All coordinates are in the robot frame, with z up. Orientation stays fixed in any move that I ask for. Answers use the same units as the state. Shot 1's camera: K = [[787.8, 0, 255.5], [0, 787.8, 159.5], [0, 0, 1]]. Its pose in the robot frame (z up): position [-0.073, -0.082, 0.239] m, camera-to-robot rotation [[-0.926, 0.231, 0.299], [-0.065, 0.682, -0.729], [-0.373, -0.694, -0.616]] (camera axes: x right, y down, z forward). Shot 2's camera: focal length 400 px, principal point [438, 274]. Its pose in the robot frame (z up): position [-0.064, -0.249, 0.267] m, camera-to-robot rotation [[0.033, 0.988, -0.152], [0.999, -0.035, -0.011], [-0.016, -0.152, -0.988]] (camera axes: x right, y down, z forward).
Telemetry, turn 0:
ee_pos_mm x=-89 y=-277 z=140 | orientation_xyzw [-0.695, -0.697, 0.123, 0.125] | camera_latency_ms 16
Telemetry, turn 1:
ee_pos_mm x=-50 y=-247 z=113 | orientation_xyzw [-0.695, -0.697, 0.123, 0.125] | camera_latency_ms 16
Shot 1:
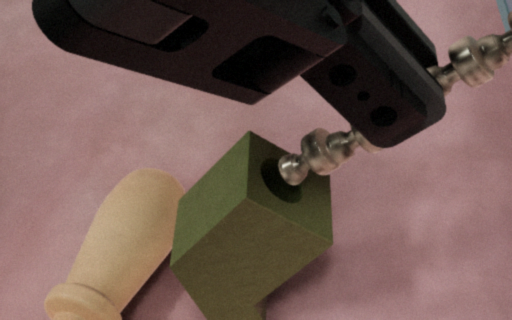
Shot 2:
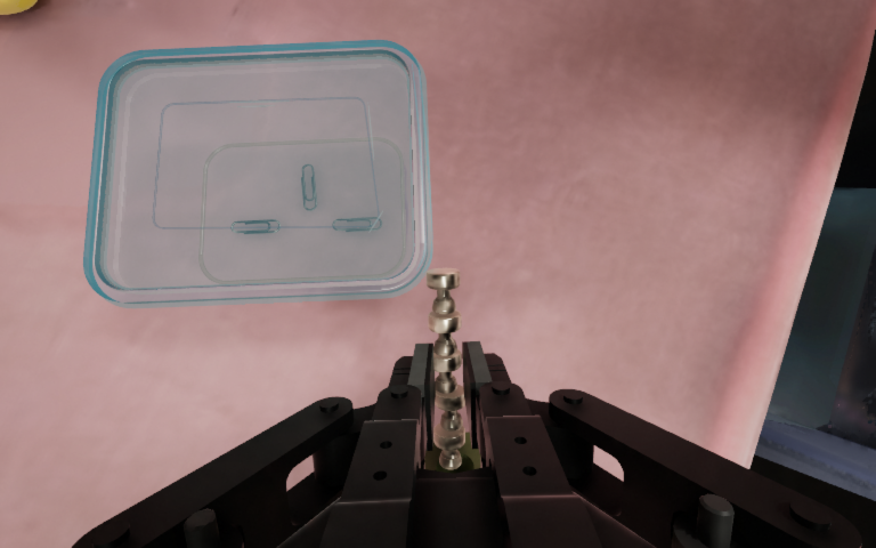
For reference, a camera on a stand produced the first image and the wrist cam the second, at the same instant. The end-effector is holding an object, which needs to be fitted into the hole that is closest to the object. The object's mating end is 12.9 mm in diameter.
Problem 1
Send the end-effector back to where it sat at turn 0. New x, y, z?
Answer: x=-89 y=-277 z=140
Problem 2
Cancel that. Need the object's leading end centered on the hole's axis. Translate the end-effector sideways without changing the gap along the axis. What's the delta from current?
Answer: x=0 y=2 z=0
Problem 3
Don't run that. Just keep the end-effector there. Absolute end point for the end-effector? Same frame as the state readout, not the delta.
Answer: x=-50 y=-247 z=113
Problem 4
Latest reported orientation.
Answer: [-0.695, -0.697, 0.123, 0.125]
